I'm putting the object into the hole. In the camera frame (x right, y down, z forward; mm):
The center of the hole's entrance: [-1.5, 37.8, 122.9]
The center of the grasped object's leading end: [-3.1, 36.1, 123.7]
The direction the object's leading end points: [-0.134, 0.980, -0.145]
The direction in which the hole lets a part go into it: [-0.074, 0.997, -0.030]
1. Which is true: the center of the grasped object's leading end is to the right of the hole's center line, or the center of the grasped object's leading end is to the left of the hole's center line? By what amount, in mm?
1.8 mm left
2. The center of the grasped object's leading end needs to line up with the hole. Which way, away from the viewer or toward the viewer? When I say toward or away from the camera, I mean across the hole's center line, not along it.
toward
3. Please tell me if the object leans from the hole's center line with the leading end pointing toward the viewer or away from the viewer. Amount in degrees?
7 degrees toward
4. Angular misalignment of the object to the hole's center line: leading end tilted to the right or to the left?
left
